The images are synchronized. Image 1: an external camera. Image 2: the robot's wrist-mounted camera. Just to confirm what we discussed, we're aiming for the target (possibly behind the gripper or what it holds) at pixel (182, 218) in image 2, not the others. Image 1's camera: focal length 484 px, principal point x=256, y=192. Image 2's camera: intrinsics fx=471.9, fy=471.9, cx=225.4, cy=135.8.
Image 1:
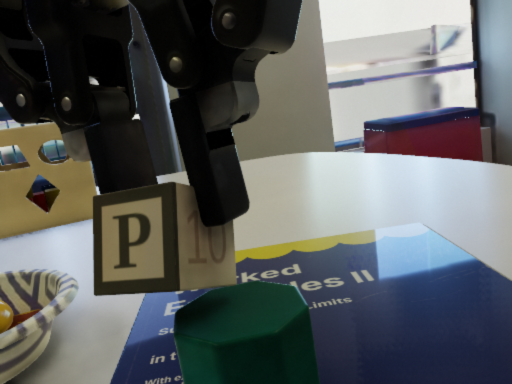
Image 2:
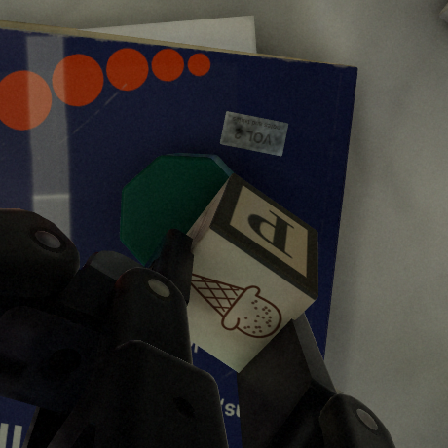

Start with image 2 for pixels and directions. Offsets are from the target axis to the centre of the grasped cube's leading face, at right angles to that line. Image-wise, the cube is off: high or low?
Low
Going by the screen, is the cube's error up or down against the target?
The error is down on the screen.
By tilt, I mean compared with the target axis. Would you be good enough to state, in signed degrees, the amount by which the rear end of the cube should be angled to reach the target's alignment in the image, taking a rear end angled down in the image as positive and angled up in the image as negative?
-21°
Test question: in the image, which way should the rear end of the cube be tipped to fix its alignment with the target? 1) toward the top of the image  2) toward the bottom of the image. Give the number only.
1
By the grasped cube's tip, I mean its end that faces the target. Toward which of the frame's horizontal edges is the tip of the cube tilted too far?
Toward the top edge
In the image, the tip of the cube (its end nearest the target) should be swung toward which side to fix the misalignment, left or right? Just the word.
left
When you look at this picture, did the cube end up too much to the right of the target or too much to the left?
right
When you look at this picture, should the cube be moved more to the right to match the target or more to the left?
left
